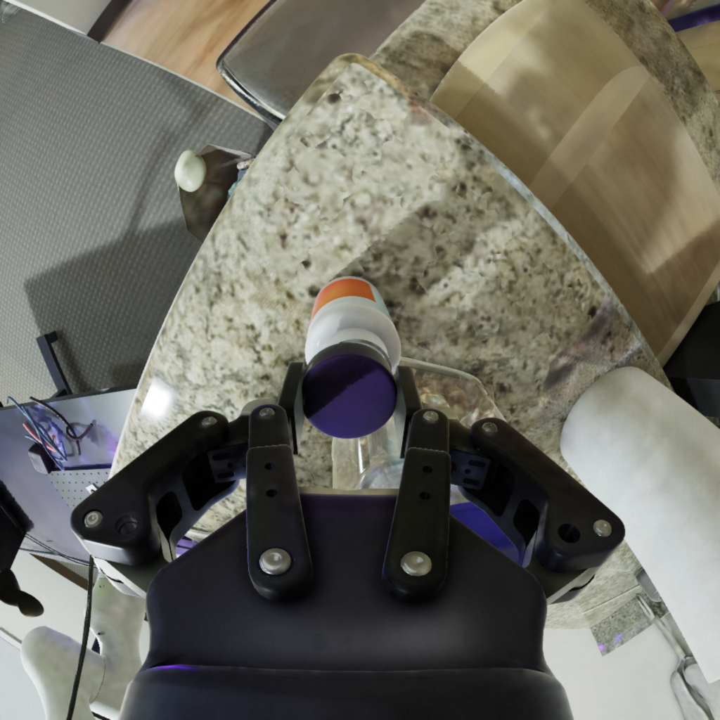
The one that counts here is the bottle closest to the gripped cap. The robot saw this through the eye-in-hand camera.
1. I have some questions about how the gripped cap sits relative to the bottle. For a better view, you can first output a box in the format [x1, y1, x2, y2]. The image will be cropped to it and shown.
[260, 300, 420, 460]
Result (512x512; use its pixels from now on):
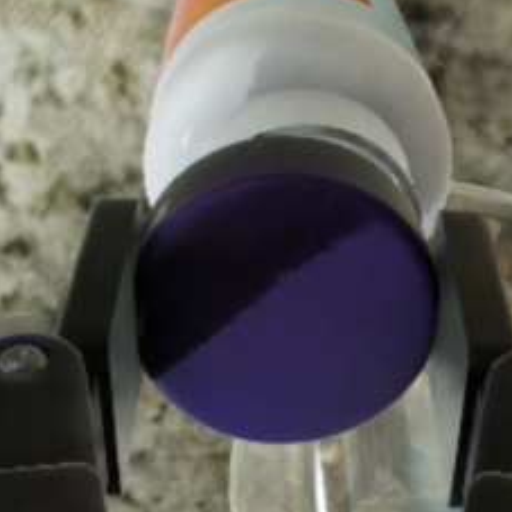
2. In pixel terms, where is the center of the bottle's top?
(305, 234)
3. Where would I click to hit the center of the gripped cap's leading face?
(281, 268)
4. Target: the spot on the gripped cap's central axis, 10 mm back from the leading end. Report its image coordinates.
(284, 305)
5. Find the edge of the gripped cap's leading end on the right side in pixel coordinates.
(426, 257)
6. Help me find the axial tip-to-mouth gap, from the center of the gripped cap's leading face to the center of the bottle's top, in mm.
9.3 mm
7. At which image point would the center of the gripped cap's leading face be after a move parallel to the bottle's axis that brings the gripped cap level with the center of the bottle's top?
(280, 238)
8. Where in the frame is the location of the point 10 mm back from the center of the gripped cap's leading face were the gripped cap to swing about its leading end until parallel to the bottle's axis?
(283, 305)
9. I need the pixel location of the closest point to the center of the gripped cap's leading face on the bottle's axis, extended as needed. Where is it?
(308, 265)
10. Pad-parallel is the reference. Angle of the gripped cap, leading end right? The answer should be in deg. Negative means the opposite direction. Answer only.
-3
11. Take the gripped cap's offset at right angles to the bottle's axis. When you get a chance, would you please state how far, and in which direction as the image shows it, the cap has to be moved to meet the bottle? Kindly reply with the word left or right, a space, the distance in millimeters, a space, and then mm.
right 3.6 mm
